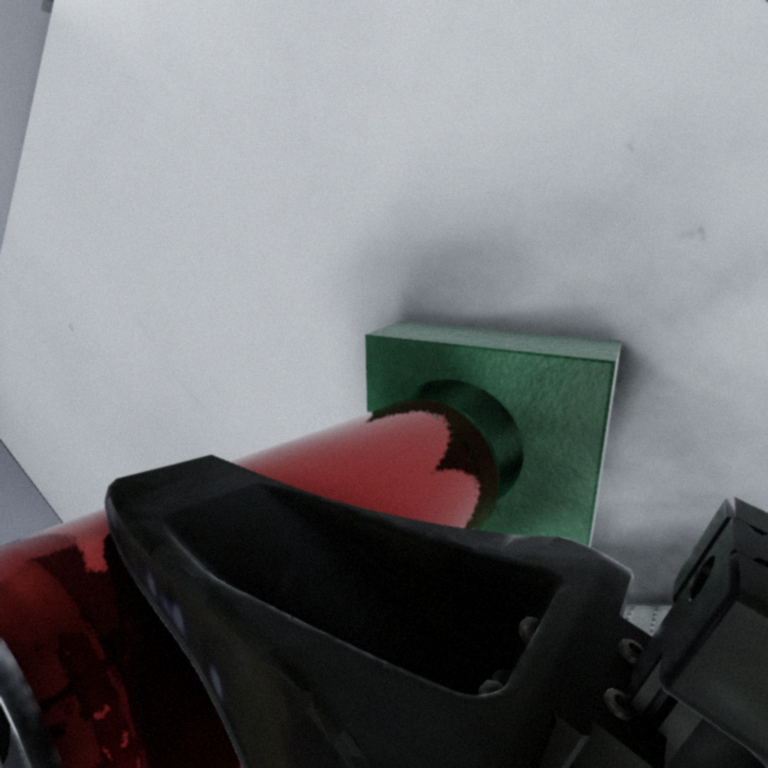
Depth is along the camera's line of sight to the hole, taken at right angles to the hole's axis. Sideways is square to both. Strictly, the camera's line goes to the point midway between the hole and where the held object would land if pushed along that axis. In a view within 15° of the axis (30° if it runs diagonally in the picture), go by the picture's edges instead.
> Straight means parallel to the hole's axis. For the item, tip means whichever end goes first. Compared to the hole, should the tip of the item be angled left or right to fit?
Left.
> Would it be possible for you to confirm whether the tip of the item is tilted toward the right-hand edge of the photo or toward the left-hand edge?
It is tilted toward the right-hand edge.
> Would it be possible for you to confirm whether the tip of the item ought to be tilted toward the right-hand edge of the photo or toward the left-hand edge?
It ought to be tilted toward the left-hand edge.
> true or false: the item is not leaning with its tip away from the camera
false
